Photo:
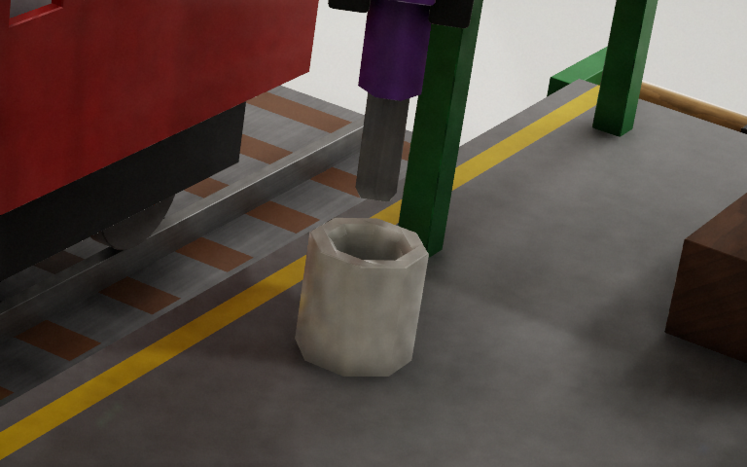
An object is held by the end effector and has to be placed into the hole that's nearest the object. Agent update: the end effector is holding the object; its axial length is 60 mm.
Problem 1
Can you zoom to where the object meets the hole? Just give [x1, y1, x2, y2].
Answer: [220, 30, 510, 320]
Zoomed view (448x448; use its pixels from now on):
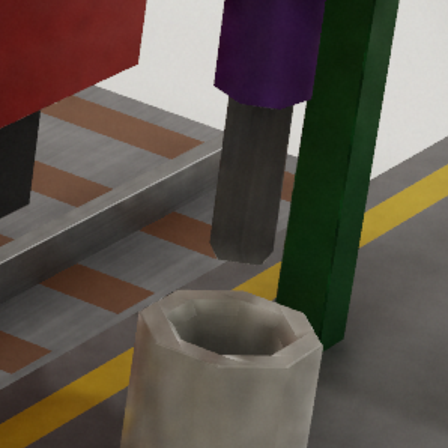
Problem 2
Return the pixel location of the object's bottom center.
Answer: (240, 252)
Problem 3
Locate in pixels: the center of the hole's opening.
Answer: (231, 327)
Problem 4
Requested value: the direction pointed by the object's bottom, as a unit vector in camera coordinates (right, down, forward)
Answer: [-0.11, 0.84, 0.53]
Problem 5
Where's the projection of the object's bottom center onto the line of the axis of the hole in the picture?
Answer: (242, 250)
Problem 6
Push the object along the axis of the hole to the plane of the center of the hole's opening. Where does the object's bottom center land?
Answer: (229, 329)
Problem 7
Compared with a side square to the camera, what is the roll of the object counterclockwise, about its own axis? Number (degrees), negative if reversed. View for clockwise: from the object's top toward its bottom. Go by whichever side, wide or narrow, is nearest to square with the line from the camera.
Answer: -0.3
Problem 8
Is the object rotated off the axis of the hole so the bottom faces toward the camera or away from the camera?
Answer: Away
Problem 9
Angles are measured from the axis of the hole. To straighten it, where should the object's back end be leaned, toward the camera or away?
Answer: It should be leaned away from the camera.
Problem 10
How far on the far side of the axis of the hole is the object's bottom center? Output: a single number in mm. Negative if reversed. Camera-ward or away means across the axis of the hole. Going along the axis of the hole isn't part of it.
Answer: -0.7
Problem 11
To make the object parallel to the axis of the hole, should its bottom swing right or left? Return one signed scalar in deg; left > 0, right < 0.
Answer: 0.7
